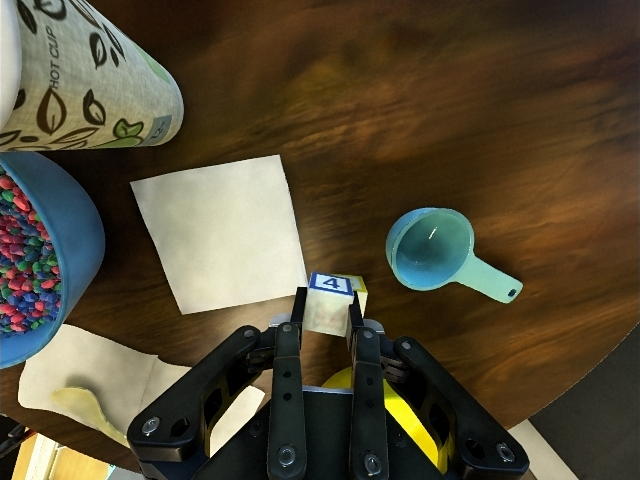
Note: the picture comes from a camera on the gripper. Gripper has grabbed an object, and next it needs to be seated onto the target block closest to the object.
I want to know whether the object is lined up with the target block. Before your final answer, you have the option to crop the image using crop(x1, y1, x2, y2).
crop(270, 240, 390, 360)
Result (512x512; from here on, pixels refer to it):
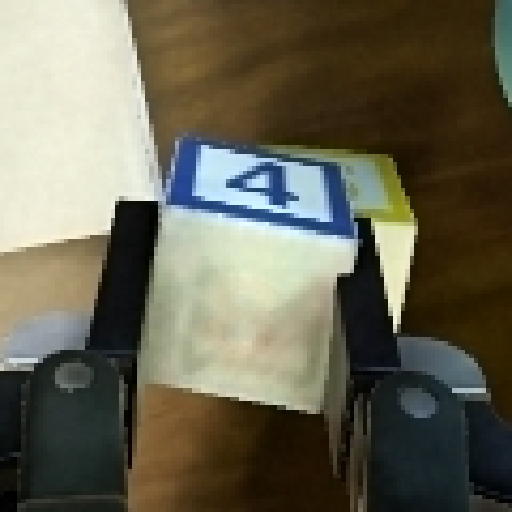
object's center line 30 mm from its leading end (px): [246, 310]
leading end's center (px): [246, 225]
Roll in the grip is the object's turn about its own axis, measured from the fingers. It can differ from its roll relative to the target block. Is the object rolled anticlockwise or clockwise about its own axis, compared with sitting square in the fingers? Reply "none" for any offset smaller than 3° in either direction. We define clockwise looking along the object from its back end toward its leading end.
clockwise
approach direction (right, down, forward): [0.00, -0.29, 0.96]
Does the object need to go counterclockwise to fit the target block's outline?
Yes
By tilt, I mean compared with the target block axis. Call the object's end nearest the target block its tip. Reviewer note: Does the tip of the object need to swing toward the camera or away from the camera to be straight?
The tip needs to swing 4.5° toward the camera.
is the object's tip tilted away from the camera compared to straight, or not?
yes
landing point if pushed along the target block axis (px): [245, 219]
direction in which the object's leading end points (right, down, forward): [0.03, -0.21, 0.98]
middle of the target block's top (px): [328, 288]
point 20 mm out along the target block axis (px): [340, 354]
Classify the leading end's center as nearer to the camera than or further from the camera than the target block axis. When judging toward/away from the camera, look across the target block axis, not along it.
nearer
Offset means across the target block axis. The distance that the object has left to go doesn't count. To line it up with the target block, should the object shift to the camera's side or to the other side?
the other side
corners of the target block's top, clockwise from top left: [257, 209], [419, 224], [394, 362], [240, 349]
